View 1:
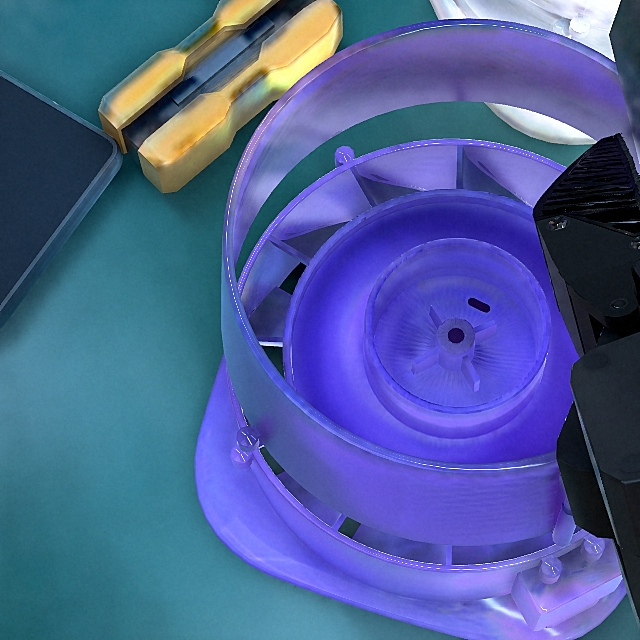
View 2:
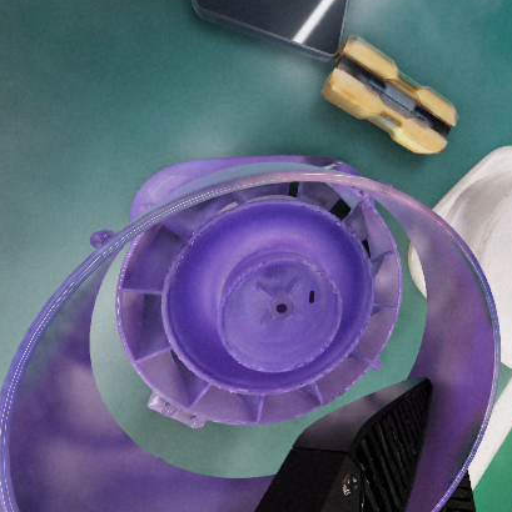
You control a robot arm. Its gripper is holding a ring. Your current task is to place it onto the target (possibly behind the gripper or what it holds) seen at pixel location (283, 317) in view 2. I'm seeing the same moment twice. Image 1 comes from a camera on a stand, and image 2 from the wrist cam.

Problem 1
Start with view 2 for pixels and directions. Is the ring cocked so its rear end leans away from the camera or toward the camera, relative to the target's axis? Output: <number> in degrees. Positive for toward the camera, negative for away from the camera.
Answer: 0.8
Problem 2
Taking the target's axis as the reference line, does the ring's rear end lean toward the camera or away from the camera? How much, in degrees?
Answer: toward, 0.8°
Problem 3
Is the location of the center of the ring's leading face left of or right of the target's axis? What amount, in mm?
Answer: right, 0.3 mm
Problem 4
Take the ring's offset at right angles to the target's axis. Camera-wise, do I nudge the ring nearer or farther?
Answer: nearer
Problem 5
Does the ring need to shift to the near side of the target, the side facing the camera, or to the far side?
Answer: near
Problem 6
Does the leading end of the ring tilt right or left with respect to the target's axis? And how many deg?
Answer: left, 1.4°
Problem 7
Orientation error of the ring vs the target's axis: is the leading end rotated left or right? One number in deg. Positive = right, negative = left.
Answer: -1.4
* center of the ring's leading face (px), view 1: (462, 310)
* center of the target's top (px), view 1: (457, 323)
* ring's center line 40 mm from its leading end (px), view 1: (469, 249)
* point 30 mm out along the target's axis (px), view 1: (463, 283)
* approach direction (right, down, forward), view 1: [0.02, 0.34, 0.94]
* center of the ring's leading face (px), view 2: (287, 329)
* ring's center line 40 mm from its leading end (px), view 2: (307, 390)
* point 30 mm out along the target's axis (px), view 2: (293, 354)
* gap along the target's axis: 10.2 mm
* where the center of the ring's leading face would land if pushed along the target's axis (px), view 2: (285, 318)
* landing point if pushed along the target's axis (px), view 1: (460, 323)
